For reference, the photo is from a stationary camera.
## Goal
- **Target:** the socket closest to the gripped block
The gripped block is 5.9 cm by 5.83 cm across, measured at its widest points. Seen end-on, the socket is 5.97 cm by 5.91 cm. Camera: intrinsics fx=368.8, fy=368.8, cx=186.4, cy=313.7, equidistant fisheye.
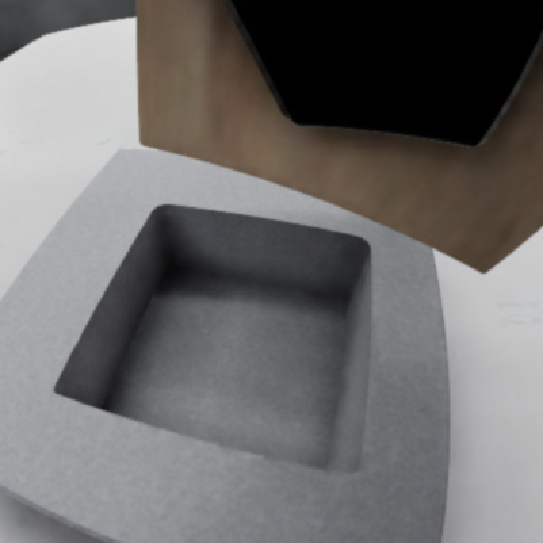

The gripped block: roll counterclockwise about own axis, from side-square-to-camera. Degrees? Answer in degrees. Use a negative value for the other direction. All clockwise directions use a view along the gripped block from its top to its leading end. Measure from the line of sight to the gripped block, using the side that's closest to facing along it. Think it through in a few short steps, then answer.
Across its leading end, its midline runs from (197, 63) to (461, 164)
Square to the camera, that would run from (205, 55) to (463, 177)
So it's rolled about 9° counterclockwise
=> +9
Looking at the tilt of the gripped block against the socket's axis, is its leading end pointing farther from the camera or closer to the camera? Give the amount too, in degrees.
Farther, 10°
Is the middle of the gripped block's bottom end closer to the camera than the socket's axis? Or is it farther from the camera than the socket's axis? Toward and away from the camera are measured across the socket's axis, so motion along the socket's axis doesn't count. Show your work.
Leading end at (339, 105), socket at (235, 304)
Gap along the axis ≈ 35.2 mm
Pushed straight in, it lands at (316, 235)
Its miss has a component of 80.5 px farther from the camera
Scale that way ≈ 3.12 px/mm
Offset = 80.5 / 3.12 = 25.8 mm
=> Farther
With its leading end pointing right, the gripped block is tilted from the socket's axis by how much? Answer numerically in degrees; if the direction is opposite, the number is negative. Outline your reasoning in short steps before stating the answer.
Leading end at (339, 105)
10 mm back along its center line: (357, 64)
If it were straight, that would be at (345, 59)
The difference has a component of 11.1 px right
At about 5.42 px/mm, that's 11.1 / 5.42 = 2.0 mm
Its top leans asin(2.0 / 10) = 12° that way, so its leading end points left
=> -12
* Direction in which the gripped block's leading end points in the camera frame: [-0.07, 0.40, 0.91]
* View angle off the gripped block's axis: 62°
